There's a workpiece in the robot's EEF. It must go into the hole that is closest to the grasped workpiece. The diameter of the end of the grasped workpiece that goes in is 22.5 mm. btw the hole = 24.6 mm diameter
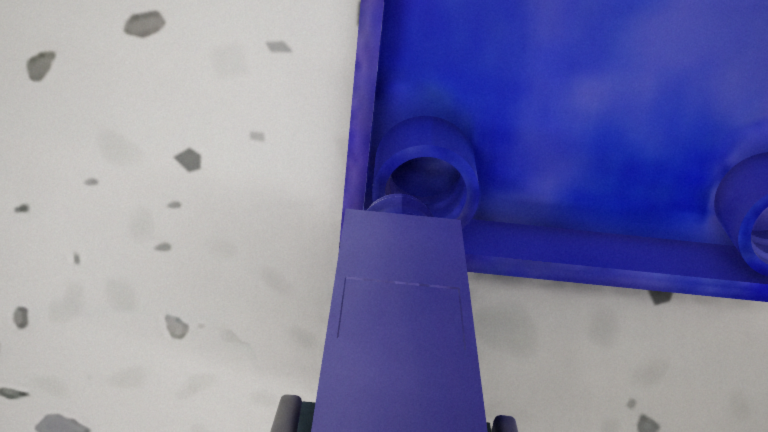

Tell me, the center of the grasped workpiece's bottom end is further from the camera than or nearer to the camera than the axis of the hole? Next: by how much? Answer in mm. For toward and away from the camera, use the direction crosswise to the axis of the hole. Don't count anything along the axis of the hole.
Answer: Further, 2.1 mm
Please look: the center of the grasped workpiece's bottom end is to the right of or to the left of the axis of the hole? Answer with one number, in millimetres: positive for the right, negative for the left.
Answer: -8.1
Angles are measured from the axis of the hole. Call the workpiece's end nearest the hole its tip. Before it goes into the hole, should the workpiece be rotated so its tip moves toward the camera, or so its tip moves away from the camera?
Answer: It should be rotated so its tip moves toward the camera.
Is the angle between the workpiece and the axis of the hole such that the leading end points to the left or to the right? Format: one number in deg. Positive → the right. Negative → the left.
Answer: -0.3
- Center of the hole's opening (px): (425, 194)
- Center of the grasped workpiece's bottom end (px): (398, 225)
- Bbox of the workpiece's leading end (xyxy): [362, 192, 433, 257]
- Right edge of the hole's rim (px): (467, 194)
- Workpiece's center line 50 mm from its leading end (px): (396, 312)
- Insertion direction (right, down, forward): [0.03, -0.44, 0.90]
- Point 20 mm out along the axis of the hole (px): (426, 224)
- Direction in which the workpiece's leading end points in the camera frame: [0.02, -0.41, 0.91]
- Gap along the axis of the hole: 16.4 mm
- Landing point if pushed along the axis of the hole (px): (399, 201)
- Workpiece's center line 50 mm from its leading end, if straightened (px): (395, 319)
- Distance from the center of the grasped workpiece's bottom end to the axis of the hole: 8.3 mm
